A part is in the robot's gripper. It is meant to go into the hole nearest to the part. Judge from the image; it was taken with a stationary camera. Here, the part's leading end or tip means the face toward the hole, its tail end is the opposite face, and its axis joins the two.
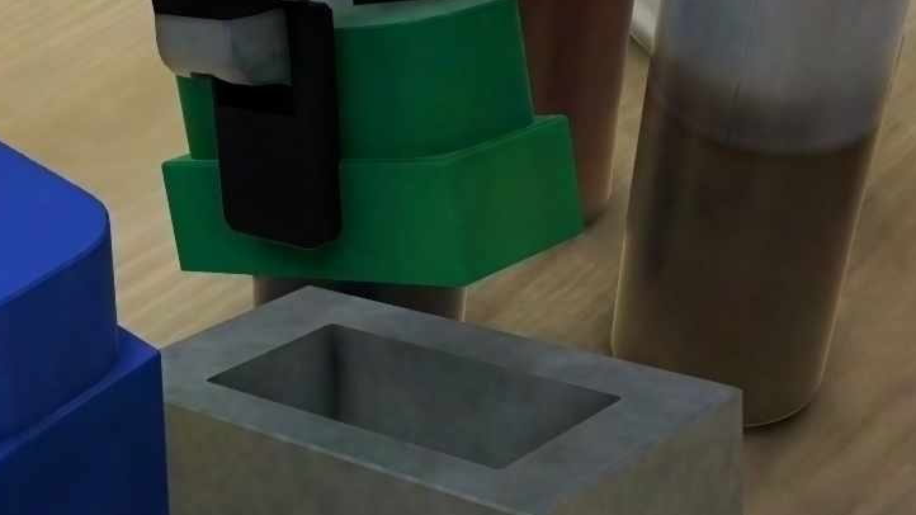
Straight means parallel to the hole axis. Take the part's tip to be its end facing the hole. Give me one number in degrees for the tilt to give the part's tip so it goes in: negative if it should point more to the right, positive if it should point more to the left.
+5°

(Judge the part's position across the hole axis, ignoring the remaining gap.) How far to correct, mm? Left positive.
-4 mm

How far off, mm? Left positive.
4 mm

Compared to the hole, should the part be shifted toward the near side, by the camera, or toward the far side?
Toward the far side, 2 mm.

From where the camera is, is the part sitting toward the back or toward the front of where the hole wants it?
front

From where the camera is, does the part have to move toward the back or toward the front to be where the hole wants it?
back

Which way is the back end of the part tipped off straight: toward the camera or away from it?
The back end is tipped away from the camera.

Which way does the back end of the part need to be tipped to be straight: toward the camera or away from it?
The back end needs to be tipped toward the camera.

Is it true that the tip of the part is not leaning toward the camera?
No
